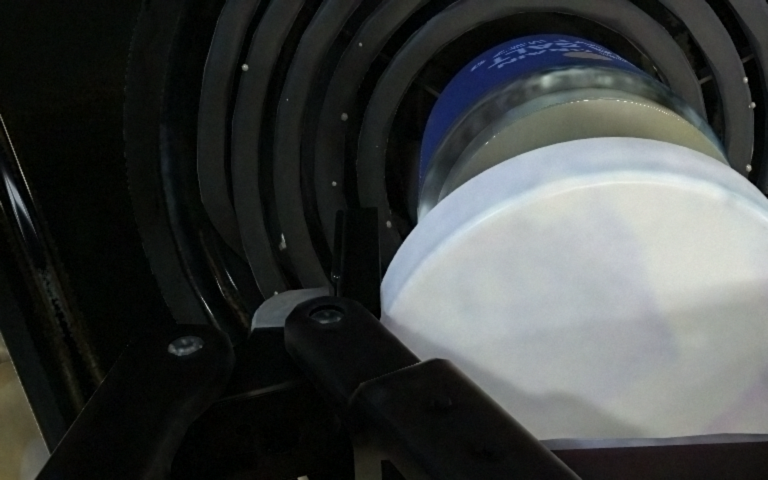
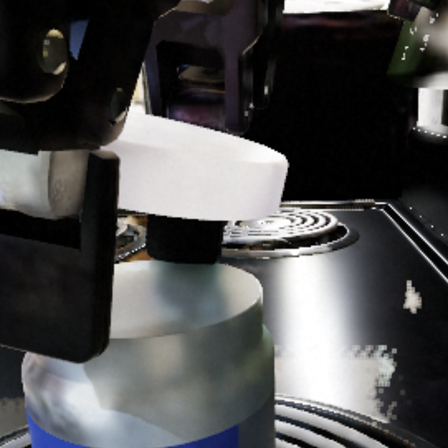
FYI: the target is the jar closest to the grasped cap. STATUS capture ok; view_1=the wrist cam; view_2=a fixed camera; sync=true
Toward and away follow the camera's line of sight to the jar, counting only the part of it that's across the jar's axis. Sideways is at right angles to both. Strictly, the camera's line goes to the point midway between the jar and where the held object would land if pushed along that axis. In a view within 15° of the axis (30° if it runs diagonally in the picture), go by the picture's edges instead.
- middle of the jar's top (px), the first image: (589, 254)
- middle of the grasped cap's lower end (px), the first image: (581, 328)
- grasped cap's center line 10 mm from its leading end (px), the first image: (596, 368)
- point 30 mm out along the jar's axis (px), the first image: (623, 313)
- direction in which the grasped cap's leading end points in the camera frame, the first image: [-0.03, -0.51, 0.86]
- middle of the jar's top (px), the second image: (147, 290)
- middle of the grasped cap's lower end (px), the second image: (136, 177)
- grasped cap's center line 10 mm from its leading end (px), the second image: (143, 132)
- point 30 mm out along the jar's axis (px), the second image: (136, 169)
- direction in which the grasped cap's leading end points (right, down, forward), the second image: [-0.21, 0.93, 0.31]
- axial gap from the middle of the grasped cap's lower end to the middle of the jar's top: 29 mm
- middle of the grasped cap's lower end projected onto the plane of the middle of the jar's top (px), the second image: (147, 299)
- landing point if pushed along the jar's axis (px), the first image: (556, 268)

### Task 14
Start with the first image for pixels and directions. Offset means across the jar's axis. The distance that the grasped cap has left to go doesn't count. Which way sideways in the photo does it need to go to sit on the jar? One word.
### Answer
right

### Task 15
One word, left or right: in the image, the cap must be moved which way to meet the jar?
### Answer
right

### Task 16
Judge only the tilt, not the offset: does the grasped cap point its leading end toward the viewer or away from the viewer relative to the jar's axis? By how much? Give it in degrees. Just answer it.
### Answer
14° toward
